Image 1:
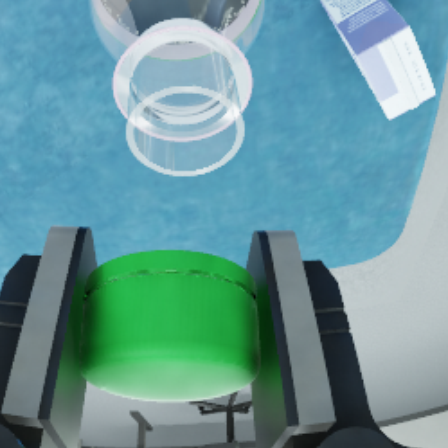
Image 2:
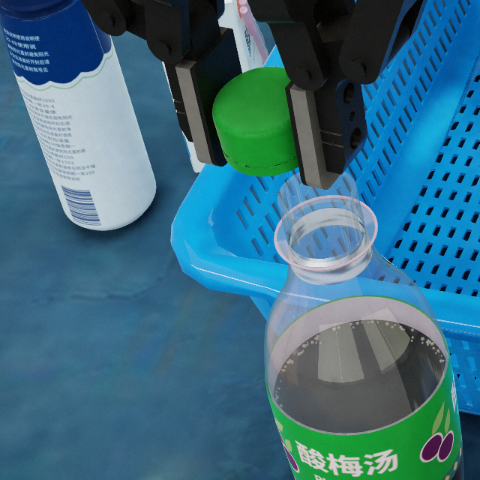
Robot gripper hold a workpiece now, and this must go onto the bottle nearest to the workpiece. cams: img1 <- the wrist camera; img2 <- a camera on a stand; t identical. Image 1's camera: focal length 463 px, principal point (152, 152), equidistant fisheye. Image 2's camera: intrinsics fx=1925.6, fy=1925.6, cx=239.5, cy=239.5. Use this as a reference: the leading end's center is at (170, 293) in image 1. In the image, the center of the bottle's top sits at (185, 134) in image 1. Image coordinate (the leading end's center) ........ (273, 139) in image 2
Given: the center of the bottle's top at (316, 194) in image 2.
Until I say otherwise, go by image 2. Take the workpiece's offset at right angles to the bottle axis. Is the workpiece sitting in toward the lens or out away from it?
in
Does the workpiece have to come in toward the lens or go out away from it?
out
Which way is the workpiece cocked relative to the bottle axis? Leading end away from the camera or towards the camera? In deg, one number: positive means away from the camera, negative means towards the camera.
+2.1
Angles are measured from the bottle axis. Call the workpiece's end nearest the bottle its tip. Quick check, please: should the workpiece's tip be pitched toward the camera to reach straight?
Yes
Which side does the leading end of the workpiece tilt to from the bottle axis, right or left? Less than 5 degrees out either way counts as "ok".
ok
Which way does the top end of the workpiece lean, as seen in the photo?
Left
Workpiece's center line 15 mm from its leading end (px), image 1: (169, 372)
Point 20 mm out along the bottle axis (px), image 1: (188, 208)
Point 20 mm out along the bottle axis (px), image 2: (305, 146)
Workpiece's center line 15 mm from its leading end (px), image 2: (262, 103)
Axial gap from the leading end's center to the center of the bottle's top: 31.3 mm
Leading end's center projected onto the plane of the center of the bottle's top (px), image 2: (291, 214)
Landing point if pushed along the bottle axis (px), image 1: (169, 170)
